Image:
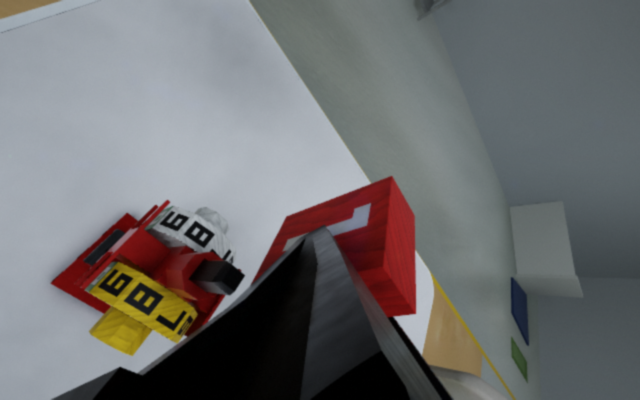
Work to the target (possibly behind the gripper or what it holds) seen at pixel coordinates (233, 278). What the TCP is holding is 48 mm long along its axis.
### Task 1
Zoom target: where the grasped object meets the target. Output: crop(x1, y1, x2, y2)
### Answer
crop(190, 150, 400, 360)
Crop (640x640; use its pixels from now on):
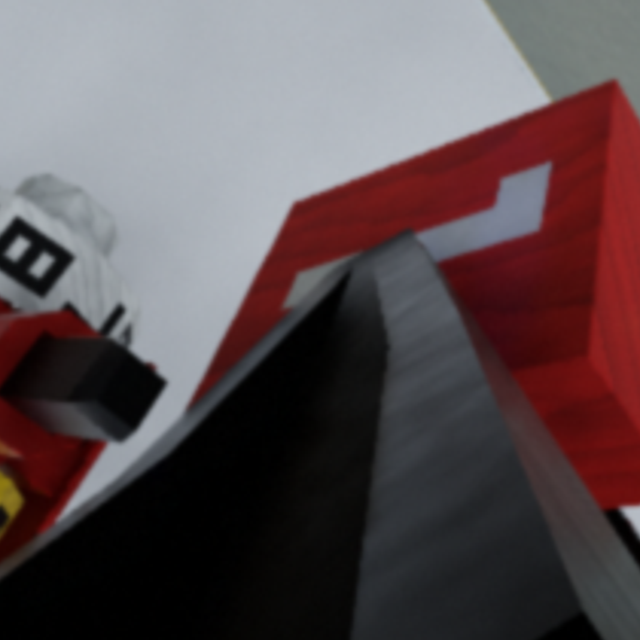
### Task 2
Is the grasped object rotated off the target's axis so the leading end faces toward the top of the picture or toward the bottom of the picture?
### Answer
Down
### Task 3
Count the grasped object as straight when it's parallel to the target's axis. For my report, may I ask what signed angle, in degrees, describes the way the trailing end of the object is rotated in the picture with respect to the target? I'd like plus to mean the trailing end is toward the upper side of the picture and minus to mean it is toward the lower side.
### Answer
+12°
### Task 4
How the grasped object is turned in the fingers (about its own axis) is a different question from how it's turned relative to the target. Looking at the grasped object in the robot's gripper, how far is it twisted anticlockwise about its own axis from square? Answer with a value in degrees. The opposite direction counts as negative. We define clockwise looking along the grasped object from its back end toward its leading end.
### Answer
1
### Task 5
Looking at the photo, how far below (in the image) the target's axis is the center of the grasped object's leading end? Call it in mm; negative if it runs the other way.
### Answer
-5.4
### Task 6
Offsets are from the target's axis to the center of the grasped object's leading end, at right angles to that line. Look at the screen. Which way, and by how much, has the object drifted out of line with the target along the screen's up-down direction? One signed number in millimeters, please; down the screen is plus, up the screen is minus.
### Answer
-5.4 mm
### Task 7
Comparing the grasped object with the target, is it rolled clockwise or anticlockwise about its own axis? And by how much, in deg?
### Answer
1° anticlockwise
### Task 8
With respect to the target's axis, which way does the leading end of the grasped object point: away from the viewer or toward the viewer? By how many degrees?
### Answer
9° toward
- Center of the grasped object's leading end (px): (284, 357)
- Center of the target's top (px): (133, 391)
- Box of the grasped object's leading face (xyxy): [163, 201, 369, 551]
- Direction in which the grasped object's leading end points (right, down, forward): [-0.80, 0.32, 0.50]
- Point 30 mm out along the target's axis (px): (250, 399)
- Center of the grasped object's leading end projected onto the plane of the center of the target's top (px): (132, 354)
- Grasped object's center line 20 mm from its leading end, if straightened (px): (398, 360)
